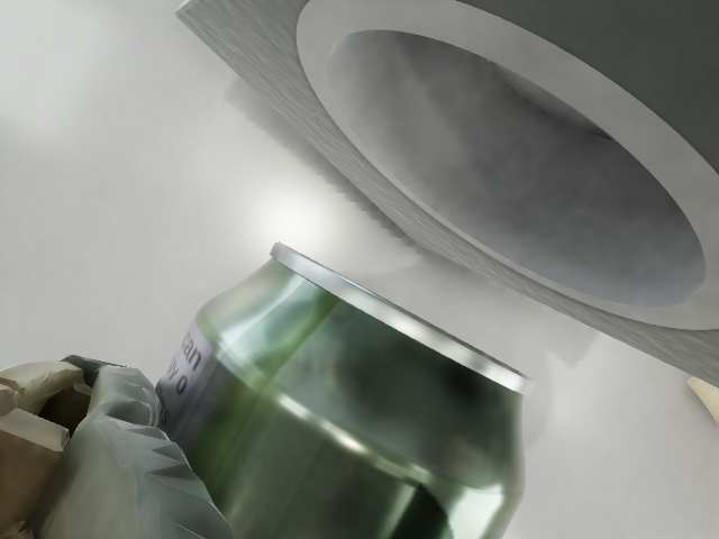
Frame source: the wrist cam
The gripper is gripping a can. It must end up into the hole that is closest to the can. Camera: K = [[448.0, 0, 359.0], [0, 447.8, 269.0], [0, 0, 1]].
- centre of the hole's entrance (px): [484, 189]
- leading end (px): [401, 307]
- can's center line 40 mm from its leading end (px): [300, 495]
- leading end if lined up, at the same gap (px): [399, 305]
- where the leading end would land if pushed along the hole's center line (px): [481, 199]
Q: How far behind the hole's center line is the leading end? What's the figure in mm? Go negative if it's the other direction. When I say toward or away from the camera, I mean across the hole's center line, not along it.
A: 5.5
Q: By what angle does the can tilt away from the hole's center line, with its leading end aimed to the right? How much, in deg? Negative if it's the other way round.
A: -8
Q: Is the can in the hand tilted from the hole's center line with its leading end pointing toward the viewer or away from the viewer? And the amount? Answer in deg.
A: toward, 1°
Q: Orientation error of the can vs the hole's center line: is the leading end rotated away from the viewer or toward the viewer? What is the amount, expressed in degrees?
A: toward, 1°
